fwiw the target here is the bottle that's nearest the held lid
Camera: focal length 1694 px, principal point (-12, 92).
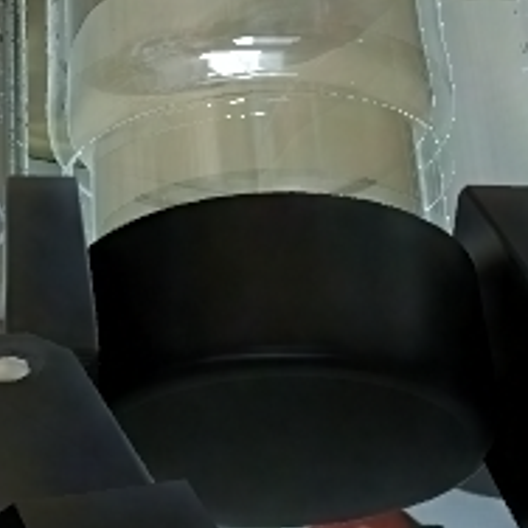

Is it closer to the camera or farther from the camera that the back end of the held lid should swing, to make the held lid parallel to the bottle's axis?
farther
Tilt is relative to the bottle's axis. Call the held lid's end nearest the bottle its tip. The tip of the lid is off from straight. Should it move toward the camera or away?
toward
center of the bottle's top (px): (259, 255)
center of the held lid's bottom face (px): (264, 296)
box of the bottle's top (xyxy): [73, 177, 451, 319]
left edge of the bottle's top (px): (73, 267)
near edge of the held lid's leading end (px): (256, 189)
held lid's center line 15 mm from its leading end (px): (275, 438)
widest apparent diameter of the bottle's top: 379 px
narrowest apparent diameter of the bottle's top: 140 px
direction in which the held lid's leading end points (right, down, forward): [0.03, -0.82, 0.57]
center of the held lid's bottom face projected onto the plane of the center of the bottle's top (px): (261, 255)
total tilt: 7°
